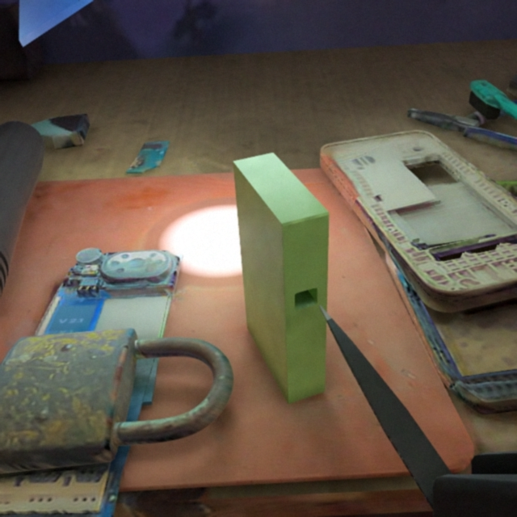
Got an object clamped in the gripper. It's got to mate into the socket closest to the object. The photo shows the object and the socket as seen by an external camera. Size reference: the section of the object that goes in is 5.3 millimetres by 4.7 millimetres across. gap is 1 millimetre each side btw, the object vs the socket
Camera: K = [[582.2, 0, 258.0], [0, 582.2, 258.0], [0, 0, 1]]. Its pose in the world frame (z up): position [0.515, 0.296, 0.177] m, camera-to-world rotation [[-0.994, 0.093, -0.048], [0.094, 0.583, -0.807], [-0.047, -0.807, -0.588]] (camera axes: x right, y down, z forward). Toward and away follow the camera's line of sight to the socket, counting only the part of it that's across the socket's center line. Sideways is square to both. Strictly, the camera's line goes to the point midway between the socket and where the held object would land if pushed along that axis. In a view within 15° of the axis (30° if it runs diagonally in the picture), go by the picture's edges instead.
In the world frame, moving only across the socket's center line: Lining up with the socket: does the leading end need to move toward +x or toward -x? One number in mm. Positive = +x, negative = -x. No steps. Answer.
4
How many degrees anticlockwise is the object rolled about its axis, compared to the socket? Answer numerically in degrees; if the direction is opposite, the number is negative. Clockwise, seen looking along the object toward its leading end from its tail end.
19
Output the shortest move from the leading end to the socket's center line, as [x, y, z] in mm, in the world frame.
[4.0, 1.1, 3.8]
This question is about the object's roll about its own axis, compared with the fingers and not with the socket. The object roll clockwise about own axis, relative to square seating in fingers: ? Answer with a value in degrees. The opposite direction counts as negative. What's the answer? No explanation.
-31
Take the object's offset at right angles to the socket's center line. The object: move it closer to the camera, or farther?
Closer
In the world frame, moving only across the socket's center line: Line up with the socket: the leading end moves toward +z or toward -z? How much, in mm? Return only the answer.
+z, 4 mm
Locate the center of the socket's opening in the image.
[306, 299]
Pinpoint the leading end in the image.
[320, 307]
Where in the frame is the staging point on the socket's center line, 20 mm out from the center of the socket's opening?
[337, 343]
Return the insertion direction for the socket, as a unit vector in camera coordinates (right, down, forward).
[-0.35, -0.54, 0.77]
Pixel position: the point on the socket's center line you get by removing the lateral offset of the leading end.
[308, 301]
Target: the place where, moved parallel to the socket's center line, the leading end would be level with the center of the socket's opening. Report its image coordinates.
[318, 305]
